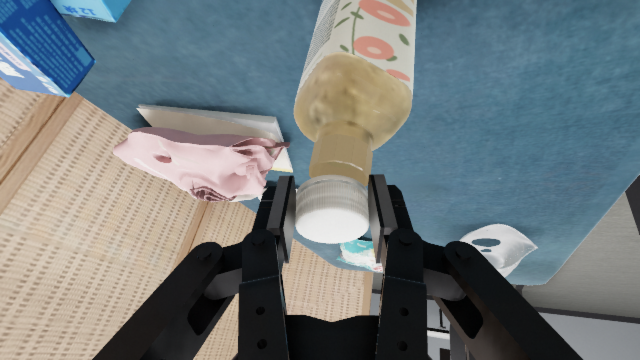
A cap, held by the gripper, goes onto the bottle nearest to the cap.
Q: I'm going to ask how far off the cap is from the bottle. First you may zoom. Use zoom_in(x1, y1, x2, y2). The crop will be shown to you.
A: zoom_in(270, 130, 400, 260)
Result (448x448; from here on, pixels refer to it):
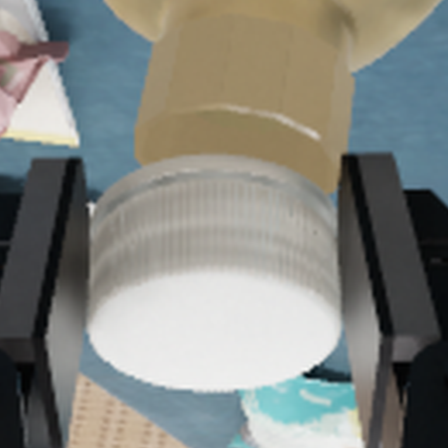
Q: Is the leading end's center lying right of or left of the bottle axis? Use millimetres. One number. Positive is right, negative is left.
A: -1.9
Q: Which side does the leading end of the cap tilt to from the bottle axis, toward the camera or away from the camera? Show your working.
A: Leading end at [212, 229]
10 mm back along its center line: [213, 286]
If it were straight, that would be at [202, 290]
The difference has a component of 4.3 px toward the camera
At about 2.44 px/mm, that's 4.3 / 2.44 = 1.8 mm
Its rear end leans asin(1.8 / 10) = 10° that way, so its leading end points away from the camera
Answer: Away
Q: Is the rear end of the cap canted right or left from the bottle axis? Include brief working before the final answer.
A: Leading end at [212, 229]
10 mm back along its center line: [213, 286]
If it were straight, that would be at [202, 290]
The difference has a component of 10.0 px right
At about 6.77 px/mm, that's 10.0 / 6.77 = 1.5 mm
Its rear end leans asin(1.5 / 10) = 9° that way, so its leading end points left
Answer: Right
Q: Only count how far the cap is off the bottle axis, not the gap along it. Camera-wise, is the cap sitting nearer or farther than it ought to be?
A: farther
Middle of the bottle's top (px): [236, 161]
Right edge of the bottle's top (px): [343, 179]
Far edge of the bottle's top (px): [228, 207]
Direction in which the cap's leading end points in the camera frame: [0.02, -0.79, 0.61]
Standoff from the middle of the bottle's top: 8.6 mm
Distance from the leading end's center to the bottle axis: 7.4 mm
